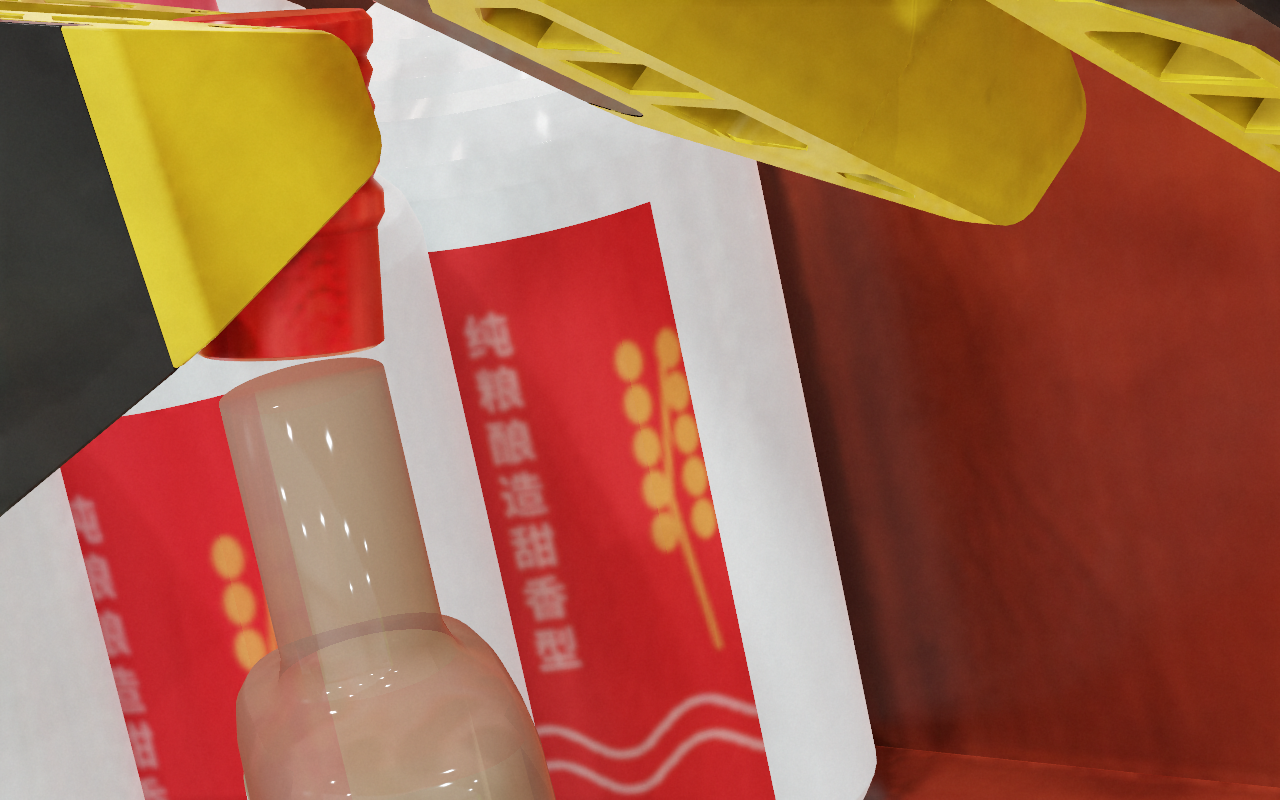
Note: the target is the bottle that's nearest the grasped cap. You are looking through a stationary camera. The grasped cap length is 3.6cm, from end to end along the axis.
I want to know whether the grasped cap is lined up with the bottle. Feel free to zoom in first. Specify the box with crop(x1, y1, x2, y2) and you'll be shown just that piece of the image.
crop(0, 0, 650, 650)
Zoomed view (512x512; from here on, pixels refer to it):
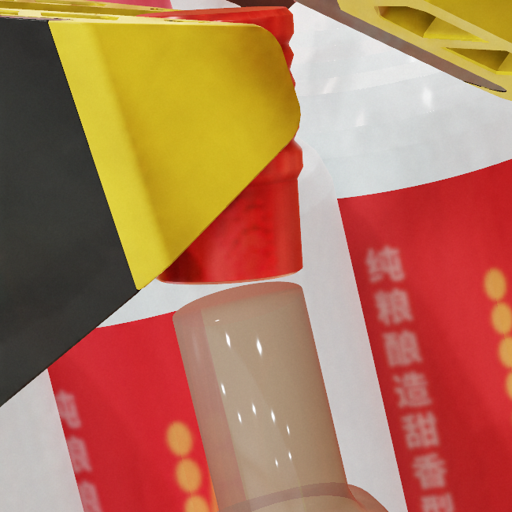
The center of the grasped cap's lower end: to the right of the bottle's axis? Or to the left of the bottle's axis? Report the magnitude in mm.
Left, 0.4 mm
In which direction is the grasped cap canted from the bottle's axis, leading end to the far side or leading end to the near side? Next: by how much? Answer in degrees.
Near side, 8°
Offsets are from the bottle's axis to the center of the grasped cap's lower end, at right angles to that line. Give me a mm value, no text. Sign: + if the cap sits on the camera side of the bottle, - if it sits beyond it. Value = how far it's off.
-2.2
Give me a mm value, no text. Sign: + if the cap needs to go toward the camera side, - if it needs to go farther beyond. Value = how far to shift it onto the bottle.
2.2
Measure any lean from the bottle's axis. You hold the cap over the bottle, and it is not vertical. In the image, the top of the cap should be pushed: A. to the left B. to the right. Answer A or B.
A
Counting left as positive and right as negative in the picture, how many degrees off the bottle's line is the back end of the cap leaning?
-10°
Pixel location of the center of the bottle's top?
(237, 303)
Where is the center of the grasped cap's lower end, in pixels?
(228, 275)
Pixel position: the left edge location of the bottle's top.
(171, 319)
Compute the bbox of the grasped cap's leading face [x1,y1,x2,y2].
[153, 266, 303, 285]
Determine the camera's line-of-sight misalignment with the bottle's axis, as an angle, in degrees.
75°
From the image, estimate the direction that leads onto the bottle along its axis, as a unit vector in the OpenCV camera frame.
[0.20, 0.94, 0.28]
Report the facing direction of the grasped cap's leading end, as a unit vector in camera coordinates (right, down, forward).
[0.05, 0.99, 0.13]
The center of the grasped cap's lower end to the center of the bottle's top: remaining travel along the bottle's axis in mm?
3.6 mm
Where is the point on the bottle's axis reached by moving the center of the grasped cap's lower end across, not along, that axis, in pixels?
(231, 279)
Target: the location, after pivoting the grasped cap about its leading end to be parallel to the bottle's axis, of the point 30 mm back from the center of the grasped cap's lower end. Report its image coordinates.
(178, 67)
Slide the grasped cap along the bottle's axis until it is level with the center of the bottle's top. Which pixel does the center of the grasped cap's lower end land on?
(234, 300)
